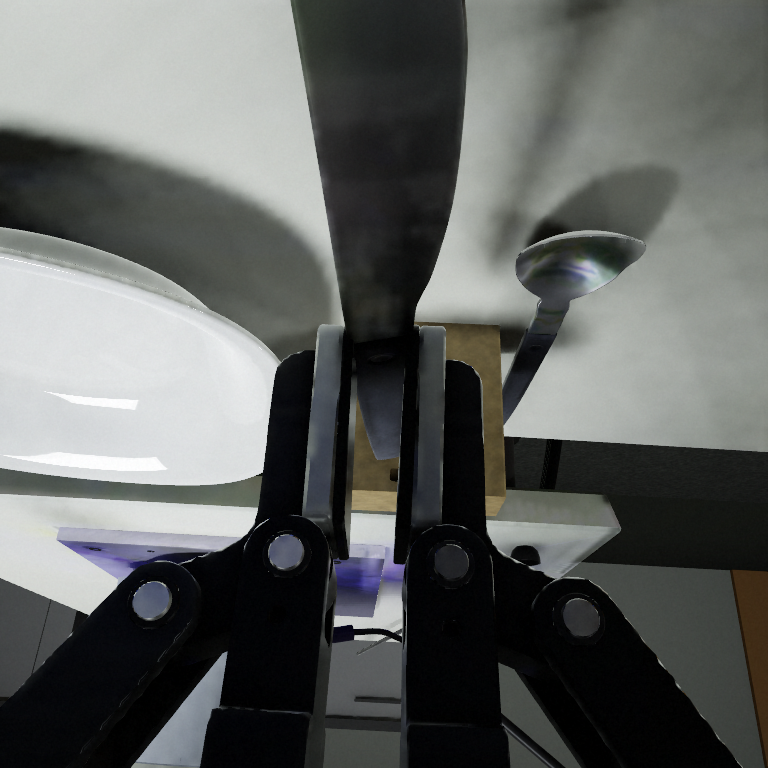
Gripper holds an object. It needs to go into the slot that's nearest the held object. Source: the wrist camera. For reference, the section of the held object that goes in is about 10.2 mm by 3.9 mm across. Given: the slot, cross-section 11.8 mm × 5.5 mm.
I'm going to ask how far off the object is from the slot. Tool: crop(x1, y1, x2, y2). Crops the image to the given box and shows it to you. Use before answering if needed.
crop(300, 380, 440, 520)
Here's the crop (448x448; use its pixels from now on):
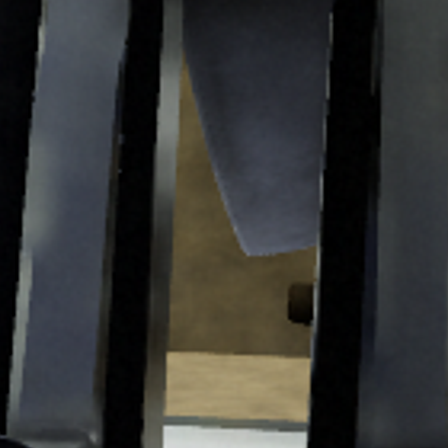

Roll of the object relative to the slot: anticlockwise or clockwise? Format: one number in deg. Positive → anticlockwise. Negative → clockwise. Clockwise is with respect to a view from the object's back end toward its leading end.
12

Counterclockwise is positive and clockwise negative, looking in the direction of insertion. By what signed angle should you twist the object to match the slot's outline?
-12°

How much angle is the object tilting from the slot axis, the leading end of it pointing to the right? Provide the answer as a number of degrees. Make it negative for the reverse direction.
1

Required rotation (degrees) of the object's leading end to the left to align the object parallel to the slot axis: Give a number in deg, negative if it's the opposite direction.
1

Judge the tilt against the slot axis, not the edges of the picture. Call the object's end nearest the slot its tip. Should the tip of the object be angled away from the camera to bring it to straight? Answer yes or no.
no

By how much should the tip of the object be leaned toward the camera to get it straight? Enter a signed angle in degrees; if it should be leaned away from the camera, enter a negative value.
11°

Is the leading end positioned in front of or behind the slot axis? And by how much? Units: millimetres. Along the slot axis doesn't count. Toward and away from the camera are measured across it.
in front, 2.3 mm

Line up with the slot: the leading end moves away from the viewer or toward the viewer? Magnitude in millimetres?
away, 2.3 mm

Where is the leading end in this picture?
(283, 237)

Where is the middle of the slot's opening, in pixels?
(337, 306)

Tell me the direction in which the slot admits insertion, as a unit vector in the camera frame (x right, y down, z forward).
[-0.01, 0.45, 0.89]

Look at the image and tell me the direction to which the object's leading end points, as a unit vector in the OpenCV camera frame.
[0.02, 0.28, 0.96]

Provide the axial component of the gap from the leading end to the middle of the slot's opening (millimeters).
27.2 mm

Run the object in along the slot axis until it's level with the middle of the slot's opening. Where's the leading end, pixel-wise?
(279, 320)
